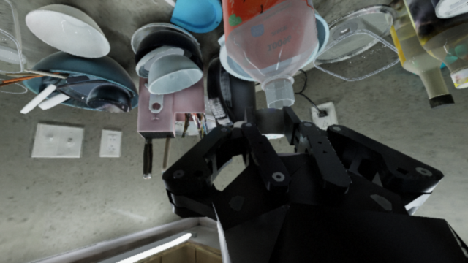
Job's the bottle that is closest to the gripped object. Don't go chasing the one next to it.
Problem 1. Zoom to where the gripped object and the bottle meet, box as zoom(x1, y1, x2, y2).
zoom(200, 60, 310, 170)
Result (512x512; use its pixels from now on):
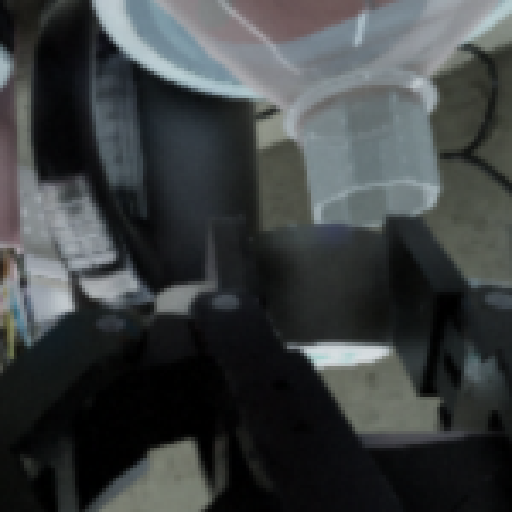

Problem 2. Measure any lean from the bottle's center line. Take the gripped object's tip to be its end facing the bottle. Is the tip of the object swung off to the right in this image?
Yes.

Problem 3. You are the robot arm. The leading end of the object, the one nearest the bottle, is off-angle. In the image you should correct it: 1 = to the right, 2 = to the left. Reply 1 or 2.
2

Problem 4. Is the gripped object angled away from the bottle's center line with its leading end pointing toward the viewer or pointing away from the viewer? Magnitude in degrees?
toward, 1 deg

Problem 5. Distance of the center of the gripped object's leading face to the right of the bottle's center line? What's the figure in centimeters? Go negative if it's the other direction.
-1.46

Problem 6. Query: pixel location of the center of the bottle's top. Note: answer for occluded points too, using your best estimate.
[374, 207]

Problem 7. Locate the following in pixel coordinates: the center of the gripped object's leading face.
[308, 247]

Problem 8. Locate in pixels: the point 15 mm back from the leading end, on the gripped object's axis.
[311, 316]

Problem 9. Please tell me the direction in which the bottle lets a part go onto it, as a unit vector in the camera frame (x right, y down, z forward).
[-0.07, -0.97, 0.23]

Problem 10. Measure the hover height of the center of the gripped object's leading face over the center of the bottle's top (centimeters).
0.70 cm

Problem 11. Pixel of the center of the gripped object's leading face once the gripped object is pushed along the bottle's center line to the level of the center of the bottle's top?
[304, 216]

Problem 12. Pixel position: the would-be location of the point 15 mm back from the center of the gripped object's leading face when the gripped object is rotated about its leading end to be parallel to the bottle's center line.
[316, 315]

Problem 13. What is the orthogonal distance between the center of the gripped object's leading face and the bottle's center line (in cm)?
1.46 cm
